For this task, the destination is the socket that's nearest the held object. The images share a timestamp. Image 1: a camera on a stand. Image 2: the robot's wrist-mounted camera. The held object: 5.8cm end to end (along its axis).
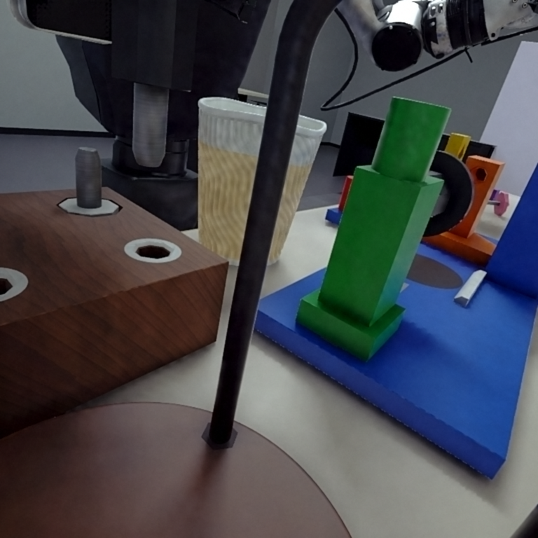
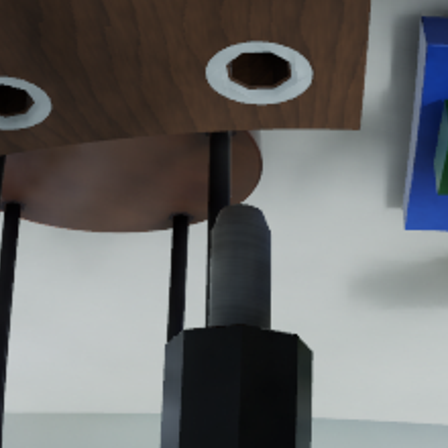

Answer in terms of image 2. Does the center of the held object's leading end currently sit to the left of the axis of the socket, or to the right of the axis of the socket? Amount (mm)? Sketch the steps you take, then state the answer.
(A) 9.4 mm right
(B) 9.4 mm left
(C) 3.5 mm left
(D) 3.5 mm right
Leading end at [241, 212], socket at [259, 74]
Gap along the axis ≈ 31.3 mm
Pushed straight in, it lands at [240, 72]
Its miss has a component of 18.5 px to the left
Scale that way ≈ 5.35 px/mm
Offset = 18.5 / 5.35 = 3.5 mm
Final answer: C
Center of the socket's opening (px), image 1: [153, 249]
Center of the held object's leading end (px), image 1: [148, 164]
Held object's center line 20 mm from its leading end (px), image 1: [151, 98]
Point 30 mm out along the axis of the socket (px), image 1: [158, 168]
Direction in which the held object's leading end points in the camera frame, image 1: [-0.18, 0.88, 0.43]
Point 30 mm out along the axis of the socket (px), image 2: [261, 207]
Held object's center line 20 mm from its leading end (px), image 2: [239, 321]
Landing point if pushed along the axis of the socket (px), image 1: [143, 250]

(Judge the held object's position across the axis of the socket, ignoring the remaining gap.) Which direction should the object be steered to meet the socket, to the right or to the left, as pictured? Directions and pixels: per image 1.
It should be steered to the right.

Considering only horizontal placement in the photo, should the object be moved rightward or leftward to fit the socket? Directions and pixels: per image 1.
It should be moved rightward.
